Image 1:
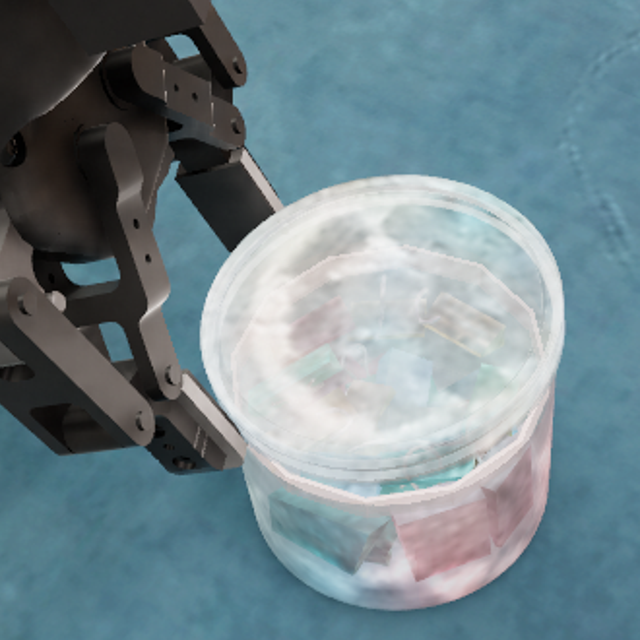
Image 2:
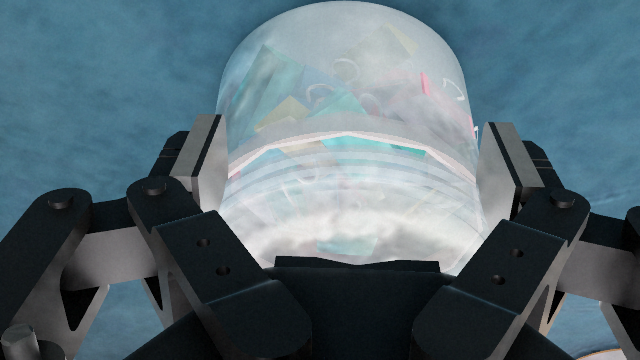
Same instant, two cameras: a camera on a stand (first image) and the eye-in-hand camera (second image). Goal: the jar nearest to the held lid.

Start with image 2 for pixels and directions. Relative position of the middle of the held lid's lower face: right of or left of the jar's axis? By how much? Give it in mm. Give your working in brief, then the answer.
Leading end at (348, 259), jar at (343, 229)
Gap along the axis ≈ 12.5 mm
Pushed straight on, it lands at (347, 228)
Its miss has a component of 4.2 px right
Scale that way ≈ 2.96 px/mm
Offset = 4.2 / 2.96 = 1.4 mm
Answer: 1.4 mm right

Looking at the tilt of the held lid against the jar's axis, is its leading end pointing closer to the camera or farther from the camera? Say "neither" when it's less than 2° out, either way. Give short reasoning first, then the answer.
If it were straight, the held lid would be seen about 57° from end-on
It's seen about 53° from end-on
Its back end leans 57 - 53 = 4° closer to the camera, so its leading end points farther from the camera
Answer: Farther

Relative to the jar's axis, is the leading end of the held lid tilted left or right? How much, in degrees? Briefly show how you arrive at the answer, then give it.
Leading end at (348, 259)
10 mm back along its center line: (348, 285)
If it were straight, that would be at (348, 286)
The difference has a component of 0.3 px left
At about 3.18 px/mm, that's 0.3 / 3.18 = 0.1 mm
Its back end leans asin(0.1 / 10) = 1° that way, so its leading end points right
Answer: 1° right
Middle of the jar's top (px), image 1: (387, 365)
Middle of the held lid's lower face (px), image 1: (383, 334)
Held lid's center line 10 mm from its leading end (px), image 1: (378, 312)
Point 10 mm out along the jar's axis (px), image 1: (385, 344)
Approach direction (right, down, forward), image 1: [0.10, 0.55, 0.83]
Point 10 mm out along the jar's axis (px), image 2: (343, 254)
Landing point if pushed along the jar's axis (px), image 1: (386, 361)
